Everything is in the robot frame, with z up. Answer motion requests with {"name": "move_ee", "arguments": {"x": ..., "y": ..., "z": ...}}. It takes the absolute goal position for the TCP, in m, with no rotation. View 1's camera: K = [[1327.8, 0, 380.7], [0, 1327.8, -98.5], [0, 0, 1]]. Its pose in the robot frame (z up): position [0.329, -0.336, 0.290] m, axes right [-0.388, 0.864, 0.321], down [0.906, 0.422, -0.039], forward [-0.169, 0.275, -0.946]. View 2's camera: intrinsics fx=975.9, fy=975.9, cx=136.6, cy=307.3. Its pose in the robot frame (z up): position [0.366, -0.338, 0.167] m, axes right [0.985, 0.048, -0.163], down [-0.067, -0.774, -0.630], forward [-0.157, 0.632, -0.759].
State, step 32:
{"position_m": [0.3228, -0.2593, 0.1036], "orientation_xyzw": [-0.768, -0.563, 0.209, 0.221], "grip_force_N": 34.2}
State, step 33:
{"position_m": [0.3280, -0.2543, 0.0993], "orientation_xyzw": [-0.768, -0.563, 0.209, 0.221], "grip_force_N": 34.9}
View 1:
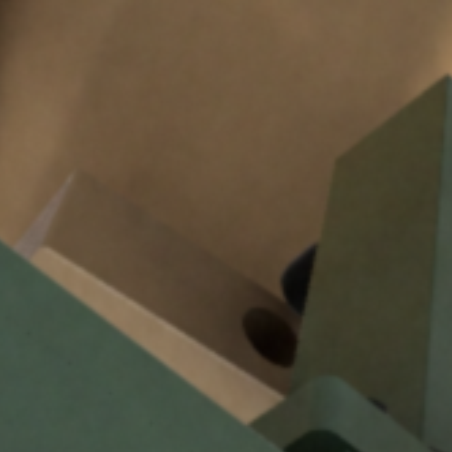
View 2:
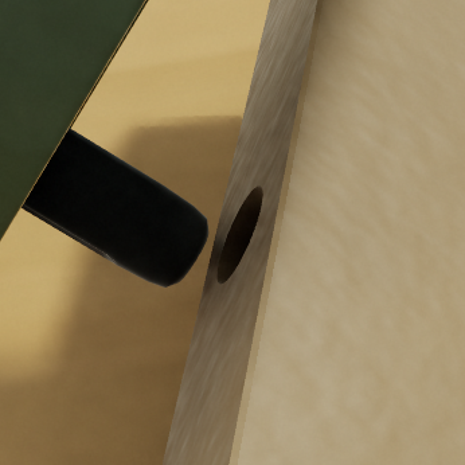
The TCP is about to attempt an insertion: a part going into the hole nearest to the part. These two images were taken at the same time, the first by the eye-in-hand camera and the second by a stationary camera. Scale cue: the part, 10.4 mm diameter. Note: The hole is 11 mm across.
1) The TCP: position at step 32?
[0.3228, -0.2593, 0.1036]

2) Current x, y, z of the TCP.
[0.3280, -0.2543, 0.0993]

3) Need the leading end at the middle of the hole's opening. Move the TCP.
{"name": "move_ee", "arguments": {"x": 0.3338, "y": -0.2580, "z": 0.1062}}
